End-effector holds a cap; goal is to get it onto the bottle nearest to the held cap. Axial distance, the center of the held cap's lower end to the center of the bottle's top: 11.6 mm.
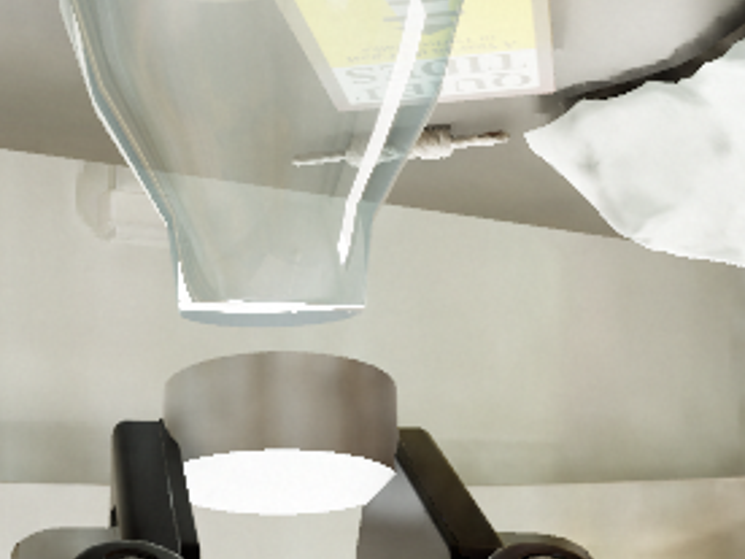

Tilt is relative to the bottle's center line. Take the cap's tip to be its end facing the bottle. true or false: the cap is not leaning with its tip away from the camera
false

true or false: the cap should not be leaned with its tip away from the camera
true

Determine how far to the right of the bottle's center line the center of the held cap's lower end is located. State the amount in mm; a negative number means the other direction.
0.8

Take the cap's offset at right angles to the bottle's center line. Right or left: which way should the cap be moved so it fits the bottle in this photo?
left

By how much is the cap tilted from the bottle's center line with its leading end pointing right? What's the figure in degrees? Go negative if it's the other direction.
1

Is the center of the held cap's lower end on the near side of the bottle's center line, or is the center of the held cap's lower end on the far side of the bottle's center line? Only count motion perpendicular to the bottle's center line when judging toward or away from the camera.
near side
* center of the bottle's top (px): (272, 312)
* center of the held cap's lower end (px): (279, 393)
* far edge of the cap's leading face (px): (279, 428)
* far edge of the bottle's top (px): (272, 327)
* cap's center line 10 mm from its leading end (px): (279, 469)
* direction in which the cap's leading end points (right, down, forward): [0.06, -0.89, 0.46]
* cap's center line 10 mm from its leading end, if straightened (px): (280, 472)
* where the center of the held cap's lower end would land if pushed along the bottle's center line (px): (278, 302)
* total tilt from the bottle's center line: 13°
